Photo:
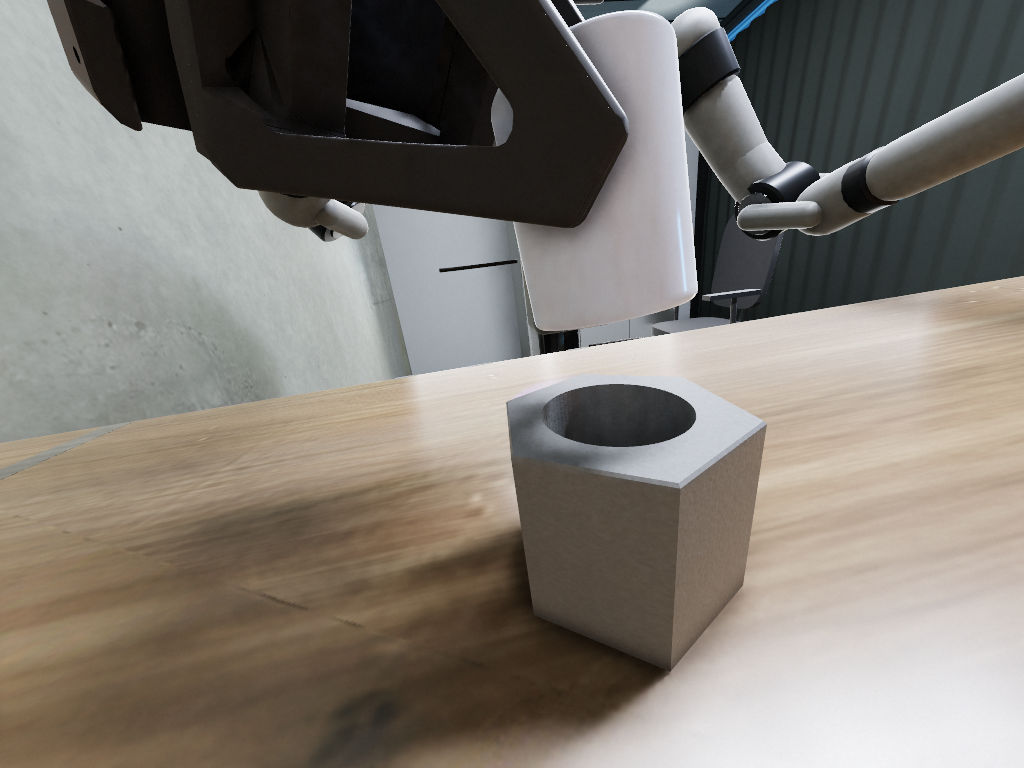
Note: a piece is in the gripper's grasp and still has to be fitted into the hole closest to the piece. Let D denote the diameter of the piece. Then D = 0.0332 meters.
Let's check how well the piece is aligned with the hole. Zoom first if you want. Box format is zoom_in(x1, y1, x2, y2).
zoom_in(420, 110, 800, 490)
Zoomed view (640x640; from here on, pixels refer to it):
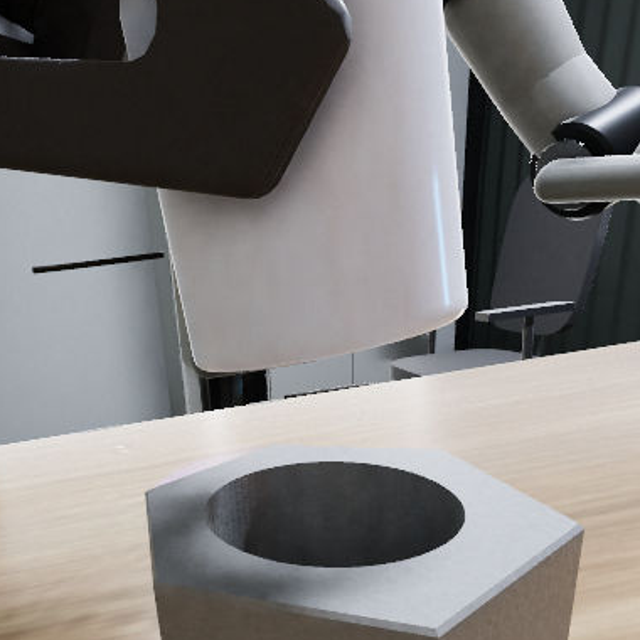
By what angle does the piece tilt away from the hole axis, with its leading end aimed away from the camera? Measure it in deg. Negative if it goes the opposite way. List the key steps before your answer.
Leading end at (321, 343)
20 mm back along its center line: (296, 178)
If it were straight, that would be at (317, 172)
The difference has a component of 0.9 px away from the camera
At about 1.08 px/mm, that's 0.9 / 1.08 = 0.8 mm
Its top leans asin(0.8 / 20) = 2° that way, so its leading end points toward the camera
Final answer: -2
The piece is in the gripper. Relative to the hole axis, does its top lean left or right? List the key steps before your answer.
Leading end at (321, 343)
20 mm back along its center line: (296, 178)
If it were straight, that would be at (317, 172)
The difference has a component of 21.7 px left
At about 8.81 px/mm, that's 21.7 / 8.81 = 2.5 mm
Its top leans asin(2.5 / 20) = 7° that way, so its leading end points right
Final answer: Left
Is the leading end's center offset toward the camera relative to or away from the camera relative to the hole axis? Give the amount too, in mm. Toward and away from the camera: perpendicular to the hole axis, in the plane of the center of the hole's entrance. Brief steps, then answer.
Leading end at (321, 343), hole at (325, 503)
Gap along the axis ≈ 23.0 mm
Pushed straight in, it lands at (325, 504)
Its miss has a component of 0.6 px toward the camera
Scale that way ≈ 2.9 px/mm
Offset = 0.6 / 2.9 = 0.2 mm
Final answer: Toward, 0.2 mm
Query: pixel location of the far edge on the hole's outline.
(324, 461)
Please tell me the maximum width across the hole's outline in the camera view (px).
261 px
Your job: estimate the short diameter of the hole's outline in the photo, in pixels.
106 px
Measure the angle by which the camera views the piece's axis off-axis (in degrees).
84 degrees
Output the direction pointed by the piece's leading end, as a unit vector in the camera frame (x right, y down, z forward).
[0.23, 0.94, 0.25]
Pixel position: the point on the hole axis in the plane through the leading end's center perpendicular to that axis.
(321, 343)
